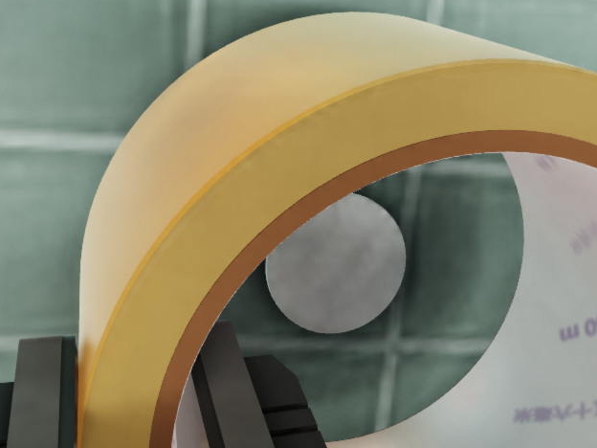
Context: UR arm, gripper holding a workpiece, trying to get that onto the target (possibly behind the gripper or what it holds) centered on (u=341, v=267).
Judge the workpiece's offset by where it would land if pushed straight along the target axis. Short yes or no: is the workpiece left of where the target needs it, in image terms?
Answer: Yes

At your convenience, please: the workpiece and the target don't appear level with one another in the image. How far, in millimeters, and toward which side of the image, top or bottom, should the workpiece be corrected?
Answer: Toward the bottom, 2.2 mm

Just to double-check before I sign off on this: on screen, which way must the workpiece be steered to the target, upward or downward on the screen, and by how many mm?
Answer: Downward, 2.2 mm

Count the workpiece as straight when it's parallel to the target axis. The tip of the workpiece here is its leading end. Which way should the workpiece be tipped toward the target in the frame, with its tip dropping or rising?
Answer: dropping

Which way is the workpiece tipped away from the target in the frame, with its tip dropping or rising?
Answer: rising

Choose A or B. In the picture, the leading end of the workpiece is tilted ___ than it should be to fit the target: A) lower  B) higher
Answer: B
